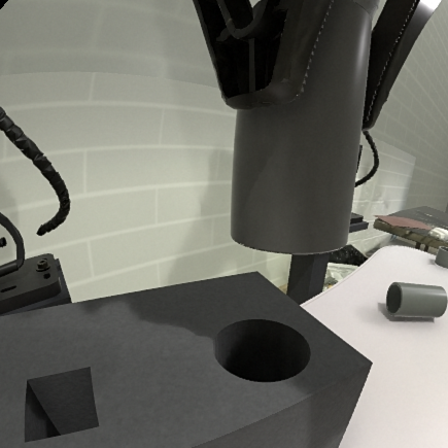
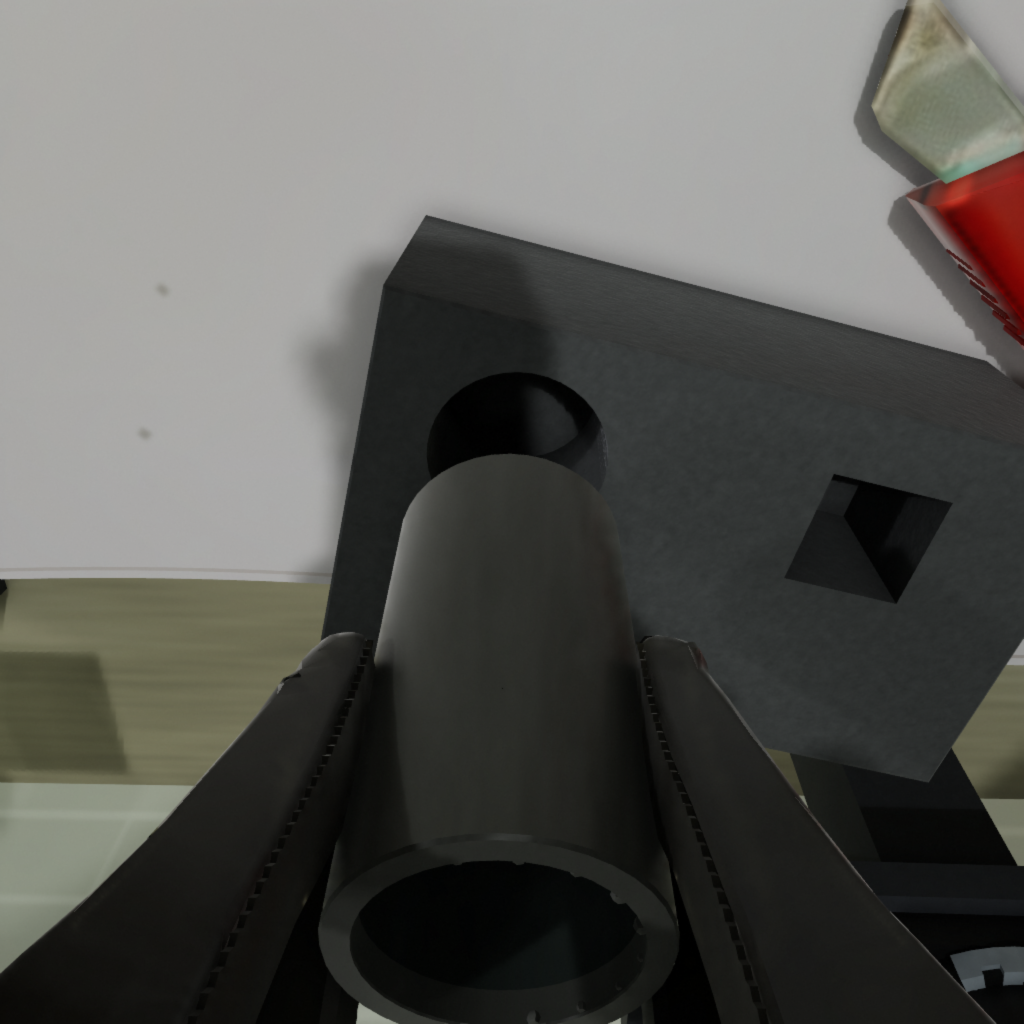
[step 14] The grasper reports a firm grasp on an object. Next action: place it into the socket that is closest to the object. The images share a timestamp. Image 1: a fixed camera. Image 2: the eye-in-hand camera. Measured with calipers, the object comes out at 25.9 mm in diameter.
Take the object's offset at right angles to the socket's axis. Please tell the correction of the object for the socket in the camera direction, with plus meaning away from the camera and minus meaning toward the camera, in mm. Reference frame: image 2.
+4.7 mm
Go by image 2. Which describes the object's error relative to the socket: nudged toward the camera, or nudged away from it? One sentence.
It's nudged toward the camera.
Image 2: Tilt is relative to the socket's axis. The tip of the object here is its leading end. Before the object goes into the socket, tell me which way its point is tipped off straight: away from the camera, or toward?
Toward
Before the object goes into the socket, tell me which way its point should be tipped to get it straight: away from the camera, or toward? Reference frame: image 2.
Away
